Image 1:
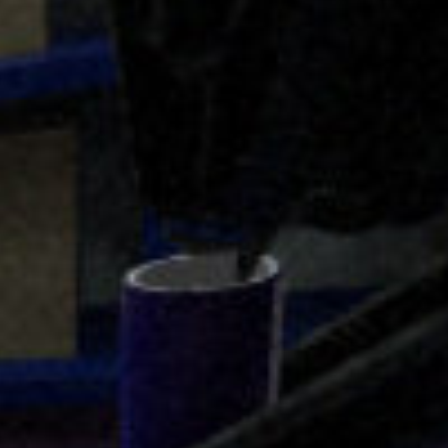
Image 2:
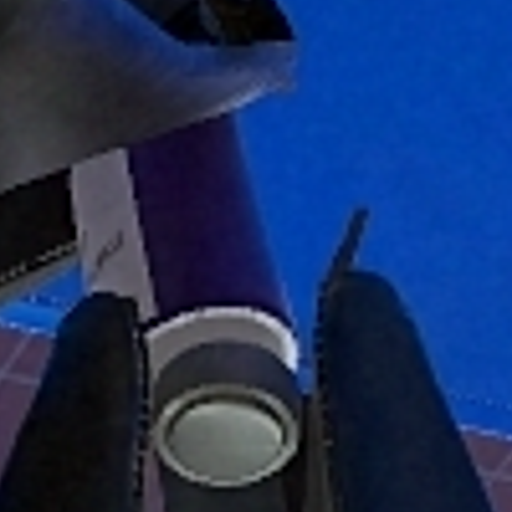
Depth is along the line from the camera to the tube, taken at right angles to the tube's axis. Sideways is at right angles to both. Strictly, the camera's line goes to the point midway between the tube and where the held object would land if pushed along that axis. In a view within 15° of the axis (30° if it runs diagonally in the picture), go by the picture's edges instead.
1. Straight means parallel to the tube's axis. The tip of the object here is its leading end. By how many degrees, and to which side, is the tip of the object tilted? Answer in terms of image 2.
11.1° to the right
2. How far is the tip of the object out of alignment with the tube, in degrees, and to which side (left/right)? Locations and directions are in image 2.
11.1 degrees, right
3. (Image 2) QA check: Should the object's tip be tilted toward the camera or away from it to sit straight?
The tip should be tilted 5.5° toward the camera.
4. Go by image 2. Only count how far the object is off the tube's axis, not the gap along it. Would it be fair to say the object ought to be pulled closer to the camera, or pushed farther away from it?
pushed
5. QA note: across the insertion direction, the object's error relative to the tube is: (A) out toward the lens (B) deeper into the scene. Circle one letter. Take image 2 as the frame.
A
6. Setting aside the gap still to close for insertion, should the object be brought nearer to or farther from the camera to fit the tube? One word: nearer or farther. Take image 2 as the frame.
farther
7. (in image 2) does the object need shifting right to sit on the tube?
no
